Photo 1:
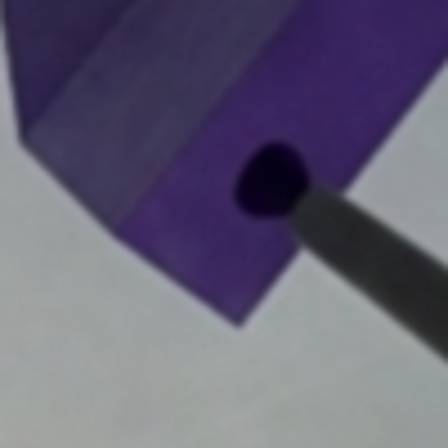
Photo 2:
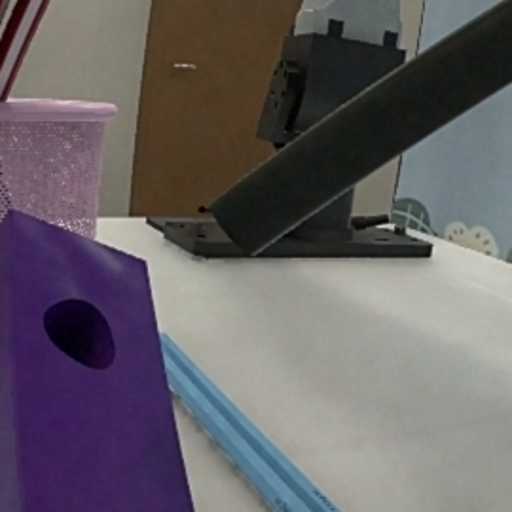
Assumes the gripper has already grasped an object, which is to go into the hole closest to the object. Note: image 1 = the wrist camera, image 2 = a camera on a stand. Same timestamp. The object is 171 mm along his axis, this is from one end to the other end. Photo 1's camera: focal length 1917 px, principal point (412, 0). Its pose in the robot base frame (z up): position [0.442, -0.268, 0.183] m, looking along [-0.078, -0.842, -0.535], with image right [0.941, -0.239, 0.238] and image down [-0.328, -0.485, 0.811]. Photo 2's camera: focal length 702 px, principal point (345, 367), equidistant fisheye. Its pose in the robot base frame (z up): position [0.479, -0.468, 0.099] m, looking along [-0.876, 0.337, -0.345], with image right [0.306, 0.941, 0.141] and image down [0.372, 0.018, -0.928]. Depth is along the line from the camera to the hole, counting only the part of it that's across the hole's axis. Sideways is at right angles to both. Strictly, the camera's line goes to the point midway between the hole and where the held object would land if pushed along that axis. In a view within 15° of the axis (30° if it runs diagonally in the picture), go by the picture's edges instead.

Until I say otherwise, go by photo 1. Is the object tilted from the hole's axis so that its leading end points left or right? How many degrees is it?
right, 6°
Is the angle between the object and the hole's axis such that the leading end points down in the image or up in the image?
down
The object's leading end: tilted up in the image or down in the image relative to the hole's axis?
down
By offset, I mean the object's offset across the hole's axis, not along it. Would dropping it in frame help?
Yes
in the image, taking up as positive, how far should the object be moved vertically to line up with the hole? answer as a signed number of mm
-3.2 mm
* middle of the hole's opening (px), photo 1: (273, 182)
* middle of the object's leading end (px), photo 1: (320, 218)
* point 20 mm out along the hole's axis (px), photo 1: (342, 234)
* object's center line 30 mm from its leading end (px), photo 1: (417, 290)
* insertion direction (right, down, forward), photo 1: [-0.45, -0.21, 0.87]
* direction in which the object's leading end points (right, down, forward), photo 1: [-0.36, -0.12, 0.93]
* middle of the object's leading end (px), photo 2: (234, 225)
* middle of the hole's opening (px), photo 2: (81, 332)
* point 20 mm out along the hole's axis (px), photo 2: (186, 222)
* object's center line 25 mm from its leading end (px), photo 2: (437, 84)
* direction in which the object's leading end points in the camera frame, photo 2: [-0.81, 0.48, 0.34]
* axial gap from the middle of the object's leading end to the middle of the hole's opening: 22.2 mm
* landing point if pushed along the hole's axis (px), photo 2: (115, 341)
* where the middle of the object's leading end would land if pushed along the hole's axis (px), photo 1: (245, 161)
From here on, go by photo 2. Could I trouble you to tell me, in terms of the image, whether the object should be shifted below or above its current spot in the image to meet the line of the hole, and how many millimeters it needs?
Above, 3.7 mm
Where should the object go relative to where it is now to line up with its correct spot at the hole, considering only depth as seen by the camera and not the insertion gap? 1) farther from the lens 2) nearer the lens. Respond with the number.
2
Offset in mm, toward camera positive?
-3.1 mm
